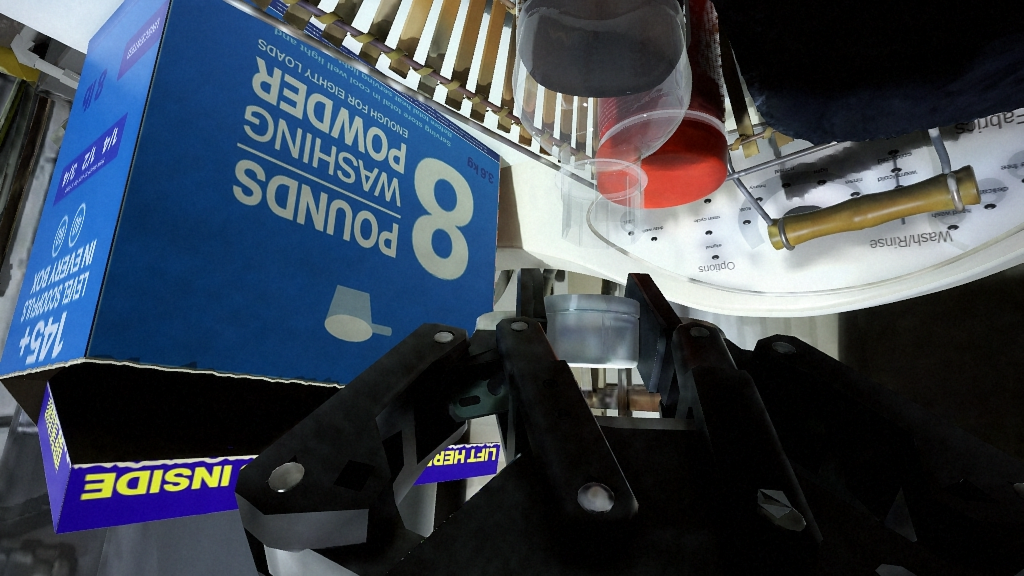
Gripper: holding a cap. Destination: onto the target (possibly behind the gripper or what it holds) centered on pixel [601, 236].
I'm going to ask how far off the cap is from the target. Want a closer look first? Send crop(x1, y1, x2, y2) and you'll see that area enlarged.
crop(480, 160, 740, 420)
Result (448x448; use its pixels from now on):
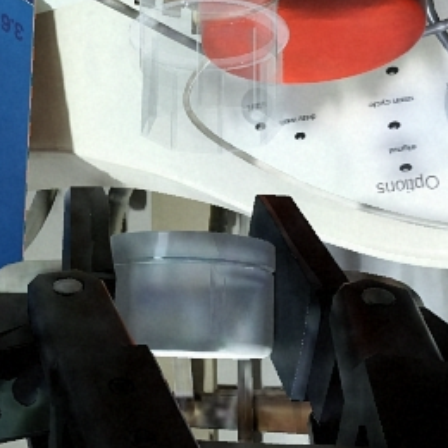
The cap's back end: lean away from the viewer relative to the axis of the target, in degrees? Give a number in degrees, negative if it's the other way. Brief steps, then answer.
If it were straight, the cap would be seen about 76° from end-on
It's seen about 81° from end-on
Its back end leans 81 - 76 = 5° away from the viewer, so its leading end points toward the viewer
Answer: 5
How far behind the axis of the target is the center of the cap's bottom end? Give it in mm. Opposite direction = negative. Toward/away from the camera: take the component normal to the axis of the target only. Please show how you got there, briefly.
Leading end at (186, 245), target at (209, 131)
Gap along the axis ≈ 22.7 mm
Pushed straight on, it lands at (188, 126)
Its miss has a component of 5.2 px toward the viewer
Scale that way ≈ 1.93 px/mm
Offset = 5.2 / 1.93 = 2.7 mm
Answer: -2.7
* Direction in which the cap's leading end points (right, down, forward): [0.05, -0.98, 0.18]
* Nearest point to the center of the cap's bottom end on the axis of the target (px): (208, 249)
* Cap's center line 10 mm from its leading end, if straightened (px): (185, 300)
